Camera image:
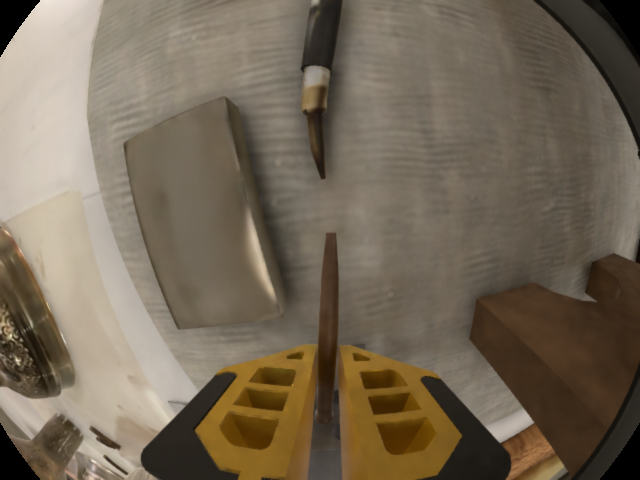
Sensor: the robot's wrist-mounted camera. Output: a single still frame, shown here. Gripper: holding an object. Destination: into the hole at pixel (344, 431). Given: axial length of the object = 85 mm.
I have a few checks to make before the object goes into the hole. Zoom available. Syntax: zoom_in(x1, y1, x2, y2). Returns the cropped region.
zoom_in(260, 370, 370, 480)
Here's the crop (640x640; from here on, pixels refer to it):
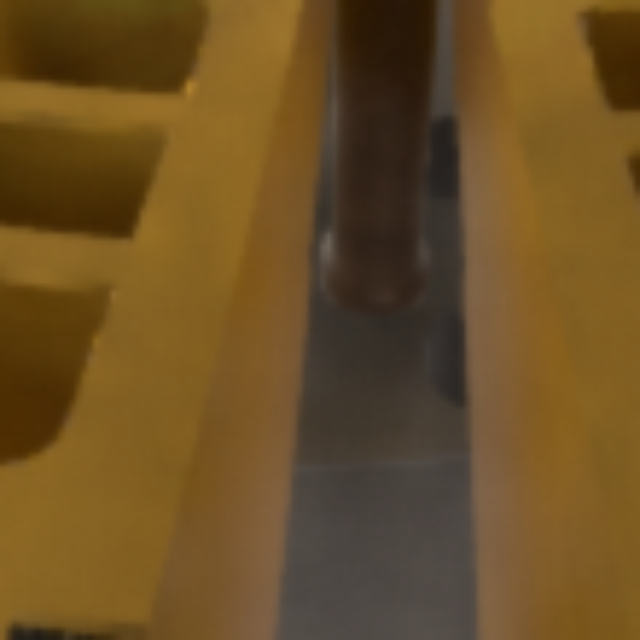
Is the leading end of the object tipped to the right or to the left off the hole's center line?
Left
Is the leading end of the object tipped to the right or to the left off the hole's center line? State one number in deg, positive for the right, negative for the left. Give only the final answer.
-4
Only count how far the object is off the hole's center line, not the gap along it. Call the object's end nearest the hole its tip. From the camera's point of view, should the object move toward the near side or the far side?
Toward the near side.
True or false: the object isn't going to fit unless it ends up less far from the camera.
True
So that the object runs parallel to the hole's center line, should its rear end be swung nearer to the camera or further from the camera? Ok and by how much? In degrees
0 degrees
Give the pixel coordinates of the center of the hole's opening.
(492, 355)
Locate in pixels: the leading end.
(374, 280)
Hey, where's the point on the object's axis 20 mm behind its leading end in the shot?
(381, 124)
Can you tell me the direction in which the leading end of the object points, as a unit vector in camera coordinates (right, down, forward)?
[-0.01, 0.96, 0.26]
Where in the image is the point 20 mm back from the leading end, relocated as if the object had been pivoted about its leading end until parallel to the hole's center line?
(363, 123)
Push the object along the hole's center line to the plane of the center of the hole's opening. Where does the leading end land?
(377, 318)
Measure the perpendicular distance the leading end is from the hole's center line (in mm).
9.9
